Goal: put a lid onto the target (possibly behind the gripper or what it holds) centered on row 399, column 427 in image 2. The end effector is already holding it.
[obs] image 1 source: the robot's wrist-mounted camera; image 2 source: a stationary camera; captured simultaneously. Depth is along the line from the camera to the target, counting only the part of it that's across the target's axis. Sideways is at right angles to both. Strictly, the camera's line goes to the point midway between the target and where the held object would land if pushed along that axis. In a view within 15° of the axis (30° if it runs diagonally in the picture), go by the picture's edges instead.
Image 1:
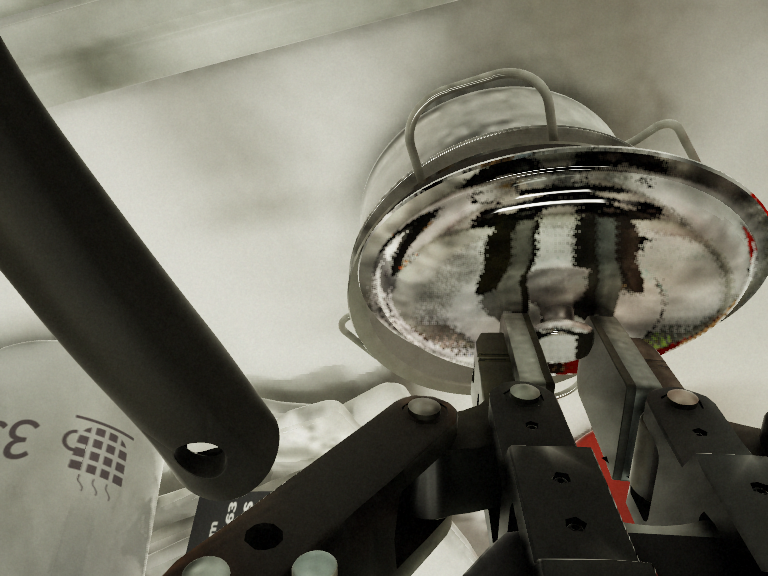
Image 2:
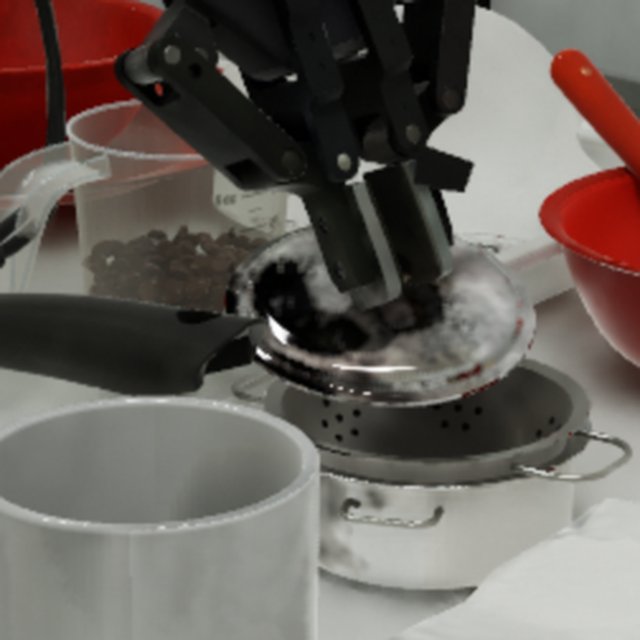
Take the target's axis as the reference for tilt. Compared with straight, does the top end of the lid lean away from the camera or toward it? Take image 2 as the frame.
toward
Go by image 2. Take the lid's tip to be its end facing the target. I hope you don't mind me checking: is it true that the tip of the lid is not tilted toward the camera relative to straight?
Yes
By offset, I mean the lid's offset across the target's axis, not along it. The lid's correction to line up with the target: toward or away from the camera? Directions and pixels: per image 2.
Toward
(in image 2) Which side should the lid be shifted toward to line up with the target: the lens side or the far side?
the lens side
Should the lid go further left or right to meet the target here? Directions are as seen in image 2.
right
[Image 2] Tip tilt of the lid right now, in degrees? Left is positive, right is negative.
+3.8°
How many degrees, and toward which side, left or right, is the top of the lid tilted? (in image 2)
3.8 degrees, right
